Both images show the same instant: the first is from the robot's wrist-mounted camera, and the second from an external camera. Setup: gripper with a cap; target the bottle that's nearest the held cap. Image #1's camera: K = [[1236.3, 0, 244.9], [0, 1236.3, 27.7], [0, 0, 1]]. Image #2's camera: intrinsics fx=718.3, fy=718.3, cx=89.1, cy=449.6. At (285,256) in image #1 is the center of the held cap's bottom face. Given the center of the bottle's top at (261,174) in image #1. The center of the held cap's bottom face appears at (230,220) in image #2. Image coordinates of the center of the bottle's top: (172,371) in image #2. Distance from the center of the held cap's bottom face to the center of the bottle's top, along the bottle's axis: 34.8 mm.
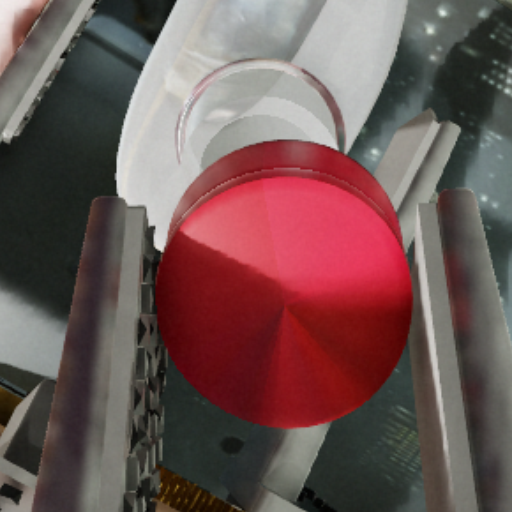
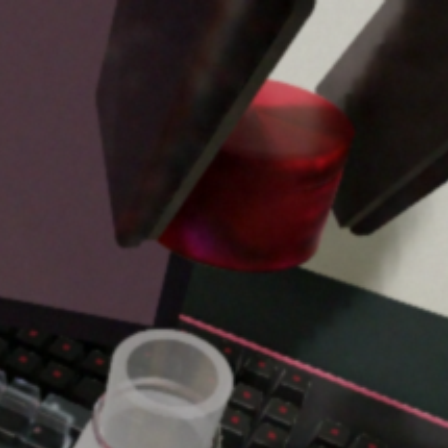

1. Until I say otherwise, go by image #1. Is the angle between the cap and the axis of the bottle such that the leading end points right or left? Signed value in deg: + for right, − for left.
1
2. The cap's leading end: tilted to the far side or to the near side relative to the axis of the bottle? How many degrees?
5 deg to the far side
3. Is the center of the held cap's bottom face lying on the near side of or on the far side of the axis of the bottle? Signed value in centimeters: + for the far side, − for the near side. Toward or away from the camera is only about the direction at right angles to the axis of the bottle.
-0.06
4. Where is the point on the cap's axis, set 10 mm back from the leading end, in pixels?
(285,282)
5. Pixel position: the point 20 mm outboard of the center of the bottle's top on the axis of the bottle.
(261,220)
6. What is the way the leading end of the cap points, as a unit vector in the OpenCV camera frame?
[0.04, -0.13, 0.99]
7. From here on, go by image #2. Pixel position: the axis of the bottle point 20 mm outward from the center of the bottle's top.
(194,294)
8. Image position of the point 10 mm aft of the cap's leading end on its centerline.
(244,162)
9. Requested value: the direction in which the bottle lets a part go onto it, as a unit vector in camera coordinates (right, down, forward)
[-0.11, 0.61, 0.78]
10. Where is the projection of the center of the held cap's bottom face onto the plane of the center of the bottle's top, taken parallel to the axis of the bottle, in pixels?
(185,368)
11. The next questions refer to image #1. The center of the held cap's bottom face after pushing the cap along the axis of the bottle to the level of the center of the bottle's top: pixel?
(280,169)
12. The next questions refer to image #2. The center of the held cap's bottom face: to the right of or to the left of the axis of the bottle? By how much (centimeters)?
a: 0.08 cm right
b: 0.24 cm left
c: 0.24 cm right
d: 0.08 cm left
c
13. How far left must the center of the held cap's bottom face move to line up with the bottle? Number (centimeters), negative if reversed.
0.24
